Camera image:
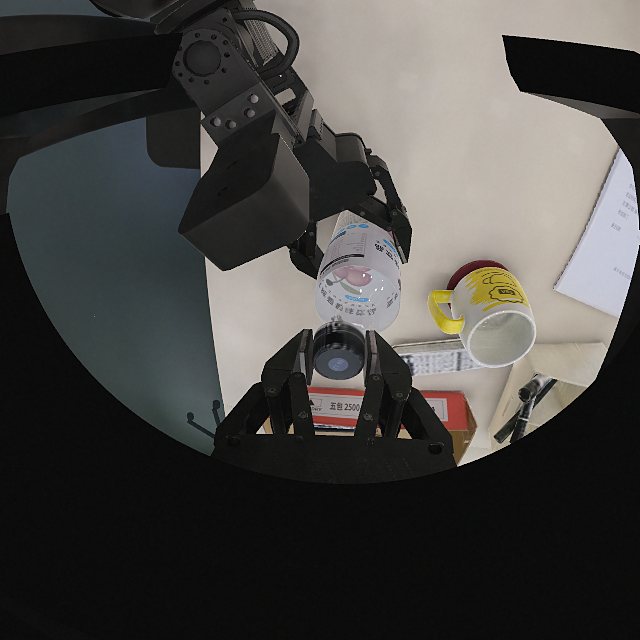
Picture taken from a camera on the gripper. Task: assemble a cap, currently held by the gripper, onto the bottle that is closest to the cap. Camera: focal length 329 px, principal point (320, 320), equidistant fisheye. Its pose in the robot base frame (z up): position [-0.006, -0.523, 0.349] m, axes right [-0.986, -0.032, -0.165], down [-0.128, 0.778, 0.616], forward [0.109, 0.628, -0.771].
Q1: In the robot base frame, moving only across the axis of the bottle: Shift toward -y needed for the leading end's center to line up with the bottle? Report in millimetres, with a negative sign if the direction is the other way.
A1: -5.2
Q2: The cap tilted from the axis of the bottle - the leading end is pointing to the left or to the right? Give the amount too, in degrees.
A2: Left, 5 degrees
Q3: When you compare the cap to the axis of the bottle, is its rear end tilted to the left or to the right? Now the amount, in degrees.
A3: Right, 5 degrees
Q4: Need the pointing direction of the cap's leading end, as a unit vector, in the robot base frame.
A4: [0.09, -0.03, -1.00]
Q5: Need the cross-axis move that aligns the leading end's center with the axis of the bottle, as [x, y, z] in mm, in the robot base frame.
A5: [-7.3, 5.2, 0.0]
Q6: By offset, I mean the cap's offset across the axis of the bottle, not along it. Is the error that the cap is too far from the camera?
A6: No
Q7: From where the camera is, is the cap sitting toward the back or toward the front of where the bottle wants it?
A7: front
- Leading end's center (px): (339, 340)
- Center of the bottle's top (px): (351, 337)
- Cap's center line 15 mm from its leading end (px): (338, 357)
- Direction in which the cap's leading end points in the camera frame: [0.08, -0.65, 0.76]
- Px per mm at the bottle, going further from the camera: 1.2
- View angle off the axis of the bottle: 42 degrees
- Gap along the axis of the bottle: 9.5 mm
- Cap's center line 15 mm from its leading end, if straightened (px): (336, 357)
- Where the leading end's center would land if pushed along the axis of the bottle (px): (341, 330)
